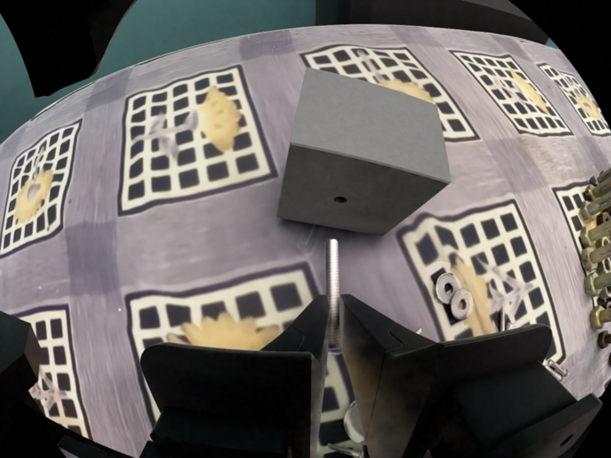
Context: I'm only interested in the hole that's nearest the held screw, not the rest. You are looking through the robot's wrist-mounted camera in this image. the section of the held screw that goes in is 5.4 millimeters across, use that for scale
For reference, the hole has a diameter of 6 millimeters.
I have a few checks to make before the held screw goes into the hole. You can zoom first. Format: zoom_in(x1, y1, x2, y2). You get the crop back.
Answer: zoom_in(280, 190, 420, 330)
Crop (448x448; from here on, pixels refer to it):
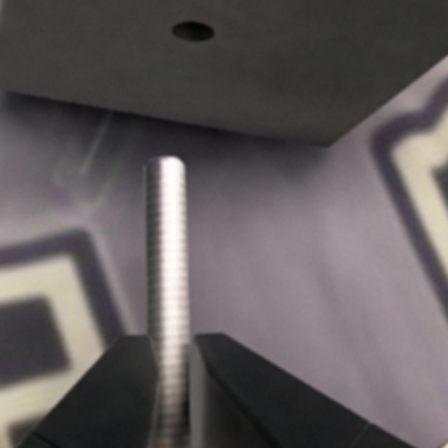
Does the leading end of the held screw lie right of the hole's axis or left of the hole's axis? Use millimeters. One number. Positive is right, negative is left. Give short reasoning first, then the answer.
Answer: Leading end at (164, 160), hole at (193, 31)
Gap along the axis ≈ 18.5 mm
Pushed straight in, it lands at (175, 39)
Its miss has a component of 16.9 px left
Scale that way ≈ 7.06 px/mm
Offset = 16.9 / 7.06 = 2.4 mm
=> -2.4
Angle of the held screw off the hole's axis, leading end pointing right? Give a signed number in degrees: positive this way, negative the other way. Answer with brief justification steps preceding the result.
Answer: Leading end at (164, 160)
30 mm back along its center line: (168, 384)
If it were straight, that would be at (140, 382)
The difference has a component of 28.4 px right
At about 7.83 px/mm, that's 28.4 / 7.83 = 3.6 mm
Its rear end leans asin(3.6 / 30) = 7° that way, so its leading end points left
=> -7
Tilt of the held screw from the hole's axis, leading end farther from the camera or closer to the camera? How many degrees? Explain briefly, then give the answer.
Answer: If it were straight, the held screw would be seen about 71° from end-on
It's seen about 75° from end-on
Its rear end leans 75 - 71 = 4° farther from the camera, so its leading end points closer to the camera
=> Closer, 4°
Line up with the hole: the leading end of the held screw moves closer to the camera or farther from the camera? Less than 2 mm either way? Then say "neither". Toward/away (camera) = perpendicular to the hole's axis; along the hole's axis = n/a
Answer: Closer
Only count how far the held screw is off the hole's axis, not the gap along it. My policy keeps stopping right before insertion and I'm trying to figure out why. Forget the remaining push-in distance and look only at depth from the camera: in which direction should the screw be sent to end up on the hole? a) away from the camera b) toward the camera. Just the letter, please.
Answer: b
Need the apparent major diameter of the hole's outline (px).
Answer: 44 px
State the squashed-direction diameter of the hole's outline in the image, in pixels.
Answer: 20 px
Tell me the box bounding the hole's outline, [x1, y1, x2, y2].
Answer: [171, 21, 214, 41]
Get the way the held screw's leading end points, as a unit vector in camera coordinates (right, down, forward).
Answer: [0.00, -0.95, 0.30]
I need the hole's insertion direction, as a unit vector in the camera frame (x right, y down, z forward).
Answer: [0.12, -0.93, 0.35]
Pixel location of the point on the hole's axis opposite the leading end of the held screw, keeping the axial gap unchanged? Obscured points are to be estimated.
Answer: (182, 155)
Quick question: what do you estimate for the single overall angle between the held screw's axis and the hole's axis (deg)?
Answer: 8°
